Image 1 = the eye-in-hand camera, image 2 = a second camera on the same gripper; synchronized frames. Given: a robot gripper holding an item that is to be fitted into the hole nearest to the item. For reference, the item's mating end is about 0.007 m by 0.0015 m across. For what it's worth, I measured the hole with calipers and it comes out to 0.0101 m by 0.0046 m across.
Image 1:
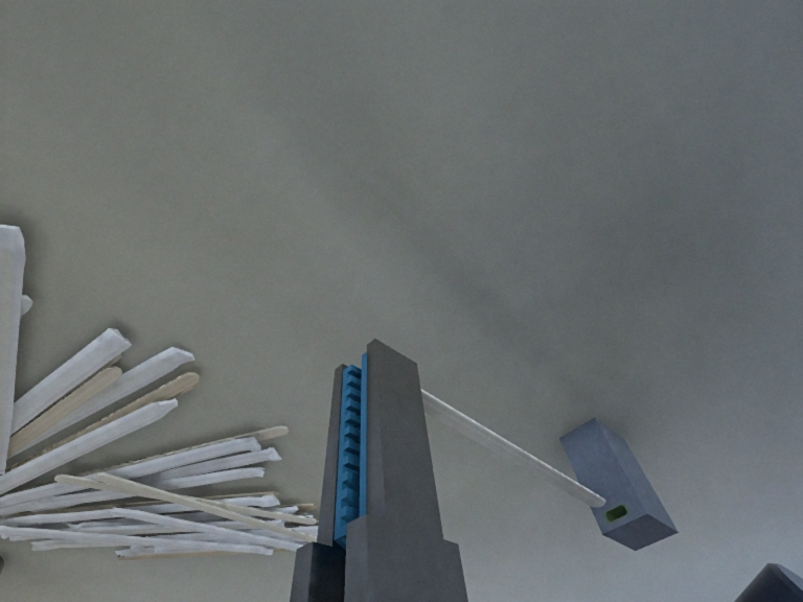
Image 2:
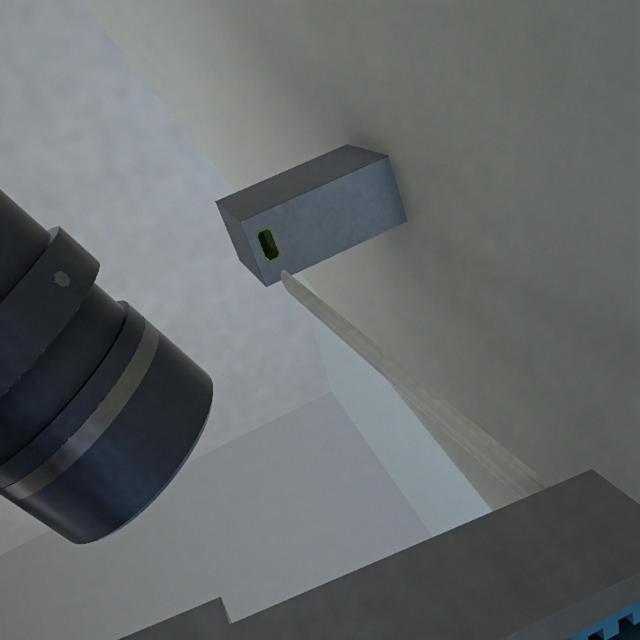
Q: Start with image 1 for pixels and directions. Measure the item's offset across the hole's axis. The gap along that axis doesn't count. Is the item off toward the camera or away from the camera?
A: toward the camera

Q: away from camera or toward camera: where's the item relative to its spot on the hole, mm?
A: toward camera, 5 mm

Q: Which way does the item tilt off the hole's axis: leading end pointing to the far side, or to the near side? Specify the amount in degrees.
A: 1 deg to the near side

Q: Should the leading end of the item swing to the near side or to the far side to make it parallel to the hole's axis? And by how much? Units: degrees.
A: 1 deg to the far side

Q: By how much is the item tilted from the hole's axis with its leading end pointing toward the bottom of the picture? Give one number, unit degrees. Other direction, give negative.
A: 1

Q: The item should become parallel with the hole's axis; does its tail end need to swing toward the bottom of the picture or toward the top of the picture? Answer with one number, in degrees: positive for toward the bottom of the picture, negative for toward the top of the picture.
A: 1
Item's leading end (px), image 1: (601, 504)
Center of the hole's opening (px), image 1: (616, 513)
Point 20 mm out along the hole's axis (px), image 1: (596, 502)
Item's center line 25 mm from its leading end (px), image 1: (571, 487)
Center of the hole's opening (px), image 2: (268, 244)
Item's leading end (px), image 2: (283, 278)
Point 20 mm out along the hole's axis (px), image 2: (287, 260)
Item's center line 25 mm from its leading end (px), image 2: (313, 304)
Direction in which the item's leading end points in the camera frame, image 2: [-0.36, -0.32, 0.88]
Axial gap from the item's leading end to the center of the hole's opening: 24 mm
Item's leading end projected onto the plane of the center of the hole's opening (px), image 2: (261, 258)
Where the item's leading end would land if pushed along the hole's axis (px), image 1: (626, 518)

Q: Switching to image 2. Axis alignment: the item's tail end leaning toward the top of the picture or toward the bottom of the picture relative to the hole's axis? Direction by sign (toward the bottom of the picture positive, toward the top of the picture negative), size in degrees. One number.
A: 0
